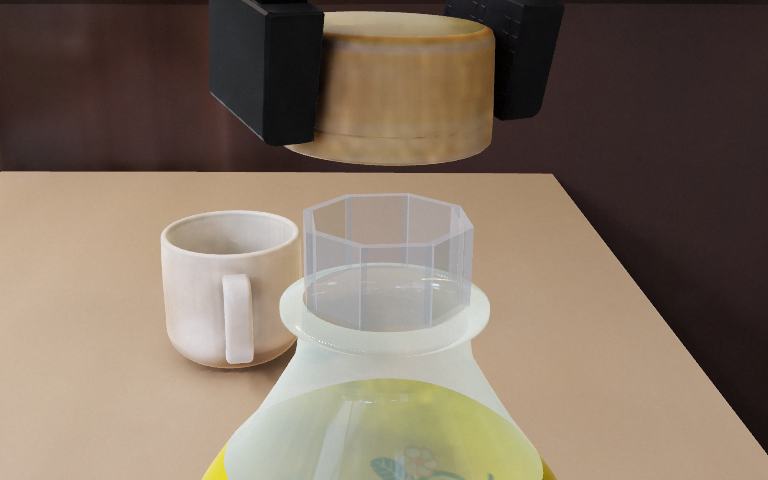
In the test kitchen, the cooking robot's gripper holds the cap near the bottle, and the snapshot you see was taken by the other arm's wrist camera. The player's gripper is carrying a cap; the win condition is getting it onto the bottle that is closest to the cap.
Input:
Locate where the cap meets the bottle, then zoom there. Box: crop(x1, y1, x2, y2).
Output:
crop(180, 20, 560, 400)
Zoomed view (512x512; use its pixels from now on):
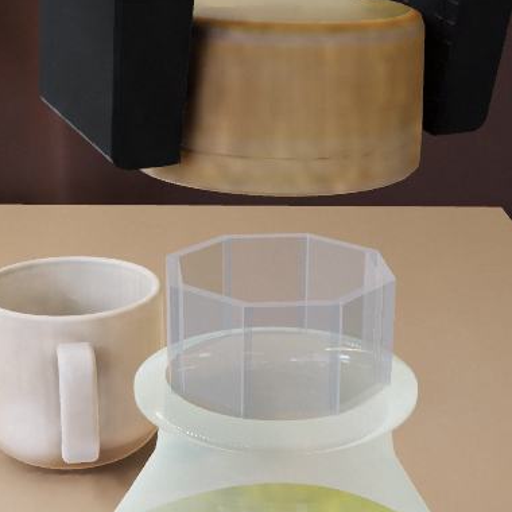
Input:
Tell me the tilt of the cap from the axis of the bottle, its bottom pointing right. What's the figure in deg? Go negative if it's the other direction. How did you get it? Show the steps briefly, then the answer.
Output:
Bottom at (272, 158)
10 mm back along its center line: (275, 64)
If it were straight, that would be at (273, 64)
The difference has a component of 1.5 px right
At about 9.53 px/mm, that's 1.5 / 9.53 = 0.2 mm
Its tail end leans asin(0.2 / 10) = 1° that way, so its bottom points left
Answer: -1
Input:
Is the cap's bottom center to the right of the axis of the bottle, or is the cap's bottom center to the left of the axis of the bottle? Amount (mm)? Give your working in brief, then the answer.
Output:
Bottom at (272, 158), bottle at (278, 266)
Gap along the axis ≈ 11.7 mm
Pushed straight on, it lands at (270, 261)
Its miss has a component of 8.0 px left
Scale that way ≈ 9.06 px/mm
Offset = 8.0 / 9.06 = 0.9 mm
Answer: 0.9 mm left
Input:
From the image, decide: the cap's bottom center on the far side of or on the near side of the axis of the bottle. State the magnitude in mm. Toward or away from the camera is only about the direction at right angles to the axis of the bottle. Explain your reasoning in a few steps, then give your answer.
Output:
Bottom at (272, 158), bottle at (278, 266)
Gap along the axis ≈ 11.7 mm
Pushed straight on, it lands at (270, 261)
Its miss has a component of 5.0 px to the far side
Scale that way ≈ 2.91 px/mm
Offset = 5.0 / 2.91 = 1.7 mm
Answer: 1.7 mm to the far side
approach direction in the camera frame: [-0.02, 0.94, 0.35]
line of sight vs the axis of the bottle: 71°
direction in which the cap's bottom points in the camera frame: [-0.03, 0.94, 0.34]
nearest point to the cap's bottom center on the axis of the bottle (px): (280, 162)
